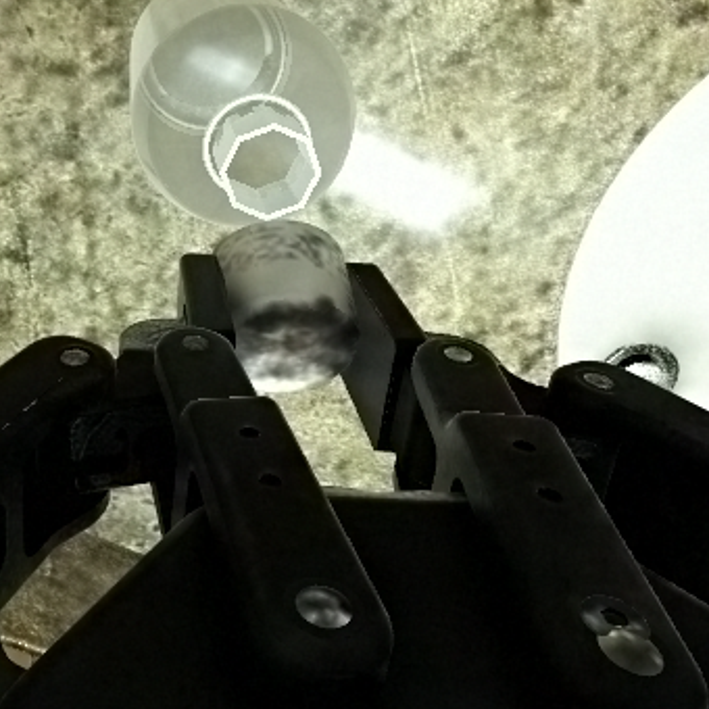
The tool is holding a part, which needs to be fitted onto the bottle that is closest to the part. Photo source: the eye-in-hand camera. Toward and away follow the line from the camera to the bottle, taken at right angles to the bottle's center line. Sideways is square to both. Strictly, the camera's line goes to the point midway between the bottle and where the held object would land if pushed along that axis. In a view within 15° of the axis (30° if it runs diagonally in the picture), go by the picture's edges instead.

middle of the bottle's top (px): (270, 173)
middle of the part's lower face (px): (274, 270)
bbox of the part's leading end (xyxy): [207, 219, 344, 314]
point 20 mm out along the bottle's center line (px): (285, 201)
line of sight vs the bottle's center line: 19 degrees
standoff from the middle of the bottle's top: 22.1 mm
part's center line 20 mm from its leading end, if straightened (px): (292, 313)
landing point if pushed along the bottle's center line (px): (259, 231)

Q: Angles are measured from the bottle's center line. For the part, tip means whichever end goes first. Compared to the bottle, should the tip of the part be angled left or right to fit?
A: Left.

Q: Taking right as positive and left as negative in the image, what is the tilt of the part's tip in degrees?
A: 11°

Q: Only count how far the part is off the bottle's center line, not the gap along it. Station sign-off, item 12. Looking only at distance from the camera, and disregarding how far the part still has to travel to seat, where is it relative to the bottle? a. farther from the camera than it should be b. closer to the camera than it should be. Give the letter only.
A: a

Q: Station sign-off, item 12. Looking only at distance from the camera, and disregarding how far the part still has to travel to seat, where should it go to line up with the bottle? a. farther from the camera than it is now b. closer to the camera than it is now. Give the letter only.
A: b

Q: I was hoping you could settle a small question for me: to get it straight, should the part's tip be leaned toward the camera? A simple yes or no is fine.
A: No

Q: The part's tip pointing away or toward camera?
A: toward
